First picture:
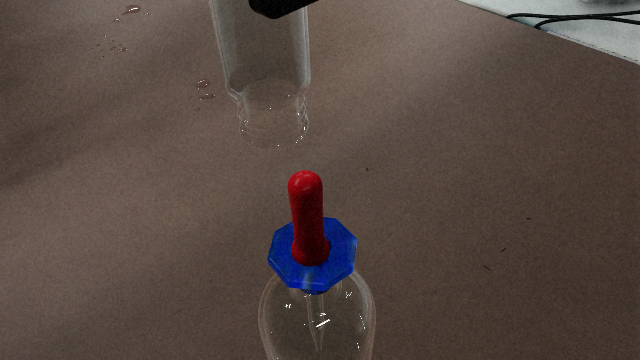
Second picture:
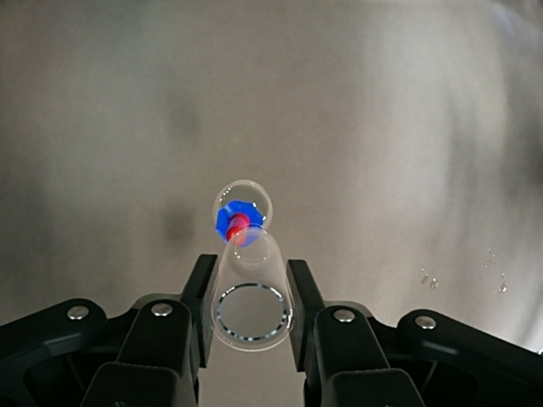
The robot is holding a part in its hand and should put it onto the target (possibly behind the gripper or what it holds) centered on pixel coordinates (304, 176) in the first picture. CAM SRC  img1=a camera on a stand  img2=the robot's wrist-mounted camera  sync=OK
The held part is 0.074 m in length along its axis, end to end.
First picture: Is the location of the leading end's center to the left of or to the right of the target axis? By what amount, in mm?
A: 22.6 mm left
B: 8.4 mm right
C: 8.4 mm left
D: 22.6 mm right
C
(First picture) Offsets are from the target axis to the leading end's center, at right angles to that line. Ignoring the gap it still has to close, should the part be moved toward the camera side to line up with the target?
Yes
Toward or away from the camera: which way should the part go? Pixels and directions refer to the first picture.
Toward the camera
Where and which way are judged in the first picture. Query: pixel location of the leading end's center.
[274, 128]
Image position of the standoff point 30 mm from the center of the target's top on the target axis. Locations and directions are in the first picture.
[298, 106]
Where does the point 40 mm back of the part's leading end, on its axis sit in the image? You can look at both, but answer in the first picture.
[260, 15]
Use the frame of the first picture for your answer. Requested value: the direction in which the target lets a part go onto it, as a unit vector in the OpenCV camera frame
[0.04, 0.71, 0.70]
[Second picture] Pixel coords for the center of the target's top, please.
[235, 238]
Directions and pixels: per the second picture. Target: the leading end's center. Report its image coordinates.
[252, 243]
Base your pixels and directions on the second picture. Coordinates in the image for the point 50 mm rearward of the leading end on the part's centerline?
[251, 284]
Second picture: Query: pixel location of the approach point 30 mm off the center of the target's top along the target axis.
[231, 255]
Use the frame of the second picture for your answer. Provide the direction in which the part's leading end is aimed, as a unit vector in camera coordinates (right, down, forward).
[-0.06, -0.16, 0.99]
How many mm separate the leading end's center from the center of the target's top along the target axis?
16.7 mm
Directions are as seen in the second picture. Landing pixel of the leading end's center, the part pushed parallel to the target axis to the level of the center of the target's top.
[252, 235]
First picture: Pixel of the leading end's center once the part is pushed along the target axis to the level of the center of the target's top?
[279, 165]
